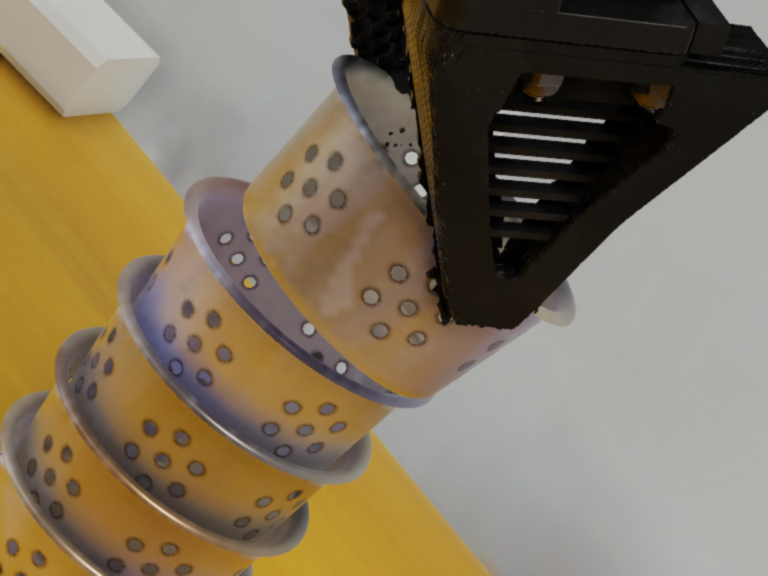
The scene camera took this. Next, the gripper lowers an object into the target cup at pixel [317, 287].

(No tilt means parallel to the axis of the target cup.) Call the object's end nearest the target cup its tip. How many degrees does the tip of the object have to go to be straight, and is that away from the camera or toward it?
4°, away from the camera
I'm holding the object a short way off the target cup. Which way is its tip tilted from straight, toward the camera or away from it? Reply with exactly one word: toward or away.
toward
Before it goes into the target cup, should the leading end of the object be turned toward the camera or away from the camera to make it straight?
away
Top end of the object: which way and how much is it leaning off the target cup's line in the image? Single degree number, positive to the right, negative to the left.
7°
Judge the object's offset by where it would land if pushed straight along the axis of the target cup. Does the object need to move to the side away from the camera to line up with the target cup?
Yes
